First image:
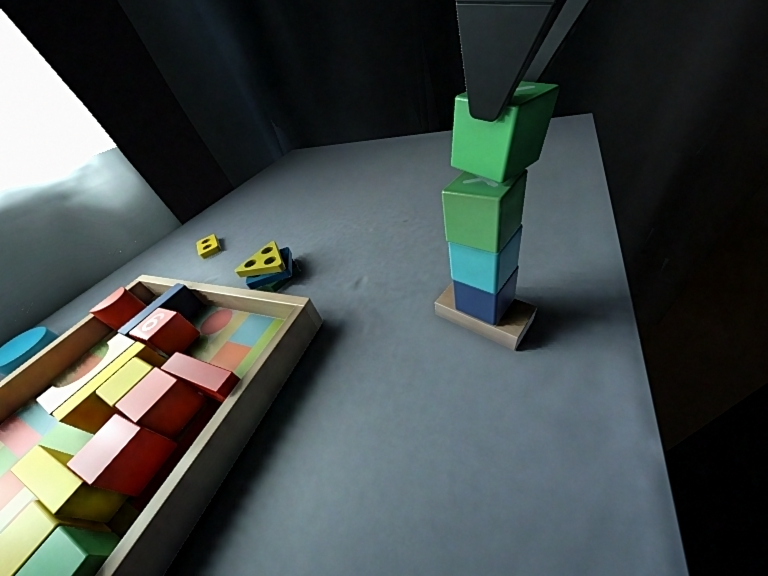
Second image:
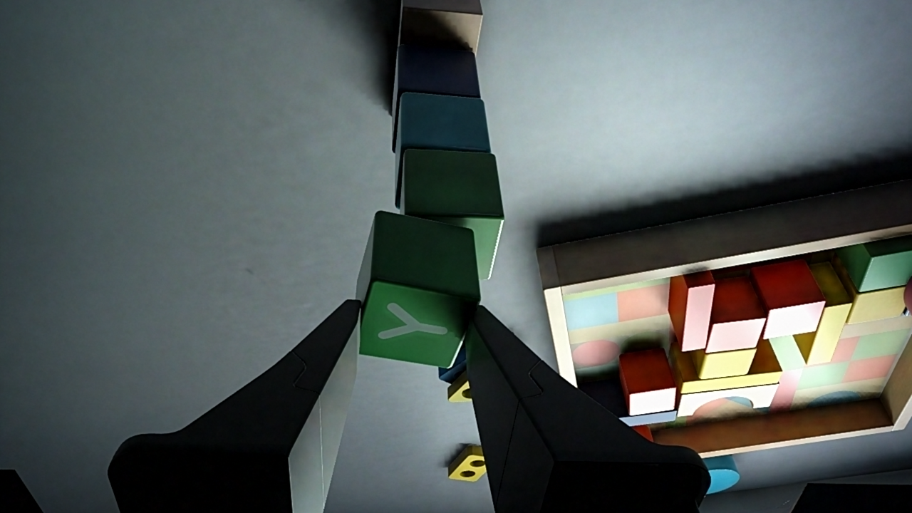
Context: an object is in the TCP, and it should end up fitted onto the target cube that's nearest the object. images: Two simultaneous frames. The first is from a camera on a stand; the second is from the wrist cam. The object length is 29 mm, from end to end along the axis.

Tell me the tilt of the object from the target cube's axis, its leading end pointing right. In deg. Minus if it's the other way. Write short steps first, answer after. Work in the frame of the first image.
Leading end at [493, 163]
20 mm back along its center line: [502, 116]
If it were straight, that would be at [495, 116]
The difference has a component of 6.7 px right
At about 2.58 px/mm, that's 6.7 / 2.58 = 2.6 mm
Its tail end leans asin(2.6 / 20) = 7° that way, so its leading end points left
Final answer: -7
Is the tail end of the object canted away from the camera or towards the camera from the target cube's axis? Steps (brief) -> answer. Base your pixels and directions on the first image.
If it were straight, the object would be seen about 67° from end-on
It's seen about 66° from end-on
Its tail end leans 67 - 66 = 1° towards the camera, so its leading end points away from the camera
Final answer: Towards
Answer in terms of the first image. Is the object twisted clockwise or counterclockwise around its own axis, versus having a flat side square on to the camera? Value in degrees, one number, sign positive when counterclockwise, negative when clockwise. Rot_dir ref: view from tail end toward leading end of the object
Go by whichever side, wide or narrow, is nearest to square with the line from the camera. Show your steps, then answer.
Across its leading end, its midline runs from [468, 156] to [522, 172]
Square to the camera, that would run from [462, 162] to [527, 164]
So it's rolled about 31° clockwise
Final answer: -31
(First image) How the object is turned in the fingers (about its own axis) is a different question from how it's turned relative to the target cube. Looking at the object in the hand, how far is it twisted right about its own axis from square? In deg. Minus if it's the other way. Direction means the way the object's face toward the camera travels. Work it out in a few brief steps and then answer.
Across its leading end, its midline runs from [468, 156] to [522, 172]
Square in the fingers, that would run from [465, 158] to [525, 169]
So it's rolled about 11° left
Final answer: -11
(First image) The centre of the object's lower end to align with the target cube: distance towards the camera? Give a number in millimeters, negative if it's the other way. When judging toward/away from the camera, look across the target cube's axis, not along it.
10.2
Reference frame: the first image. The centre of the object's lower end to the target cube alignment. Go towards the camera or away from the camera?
Towards
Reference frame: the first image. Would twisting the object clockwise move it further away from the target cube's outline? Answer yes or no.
Yes
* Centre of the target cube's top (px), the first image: [484, 179]
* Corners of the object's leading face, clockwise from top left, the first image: [449, 166], [486, 146], [540, 160], [502, 185]
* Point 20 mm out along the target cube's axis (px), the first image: [484, 132]
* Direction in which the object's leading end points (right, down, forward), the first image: [0.11, 0.67, 0.73]
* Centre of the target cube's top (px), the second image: [450, 249]
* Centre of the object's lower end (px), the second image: [414, 255]
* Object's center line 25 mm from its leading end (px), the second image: [414, 315]
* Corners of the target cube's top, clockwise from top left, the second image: [404, 212], [506, 217], [491, 281], [399, 279]
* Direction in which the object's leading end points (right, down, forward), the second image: [-0.05, -0.65, 0.76]
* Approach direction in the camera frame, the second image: [-0.06, -0.74, 0.67]
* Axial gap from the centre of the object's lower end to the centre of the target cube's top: 2.6 mm
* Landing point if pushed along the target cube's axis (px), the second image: [414, 249]
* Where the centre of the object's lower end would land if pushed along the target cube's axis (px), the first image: [493, 168]
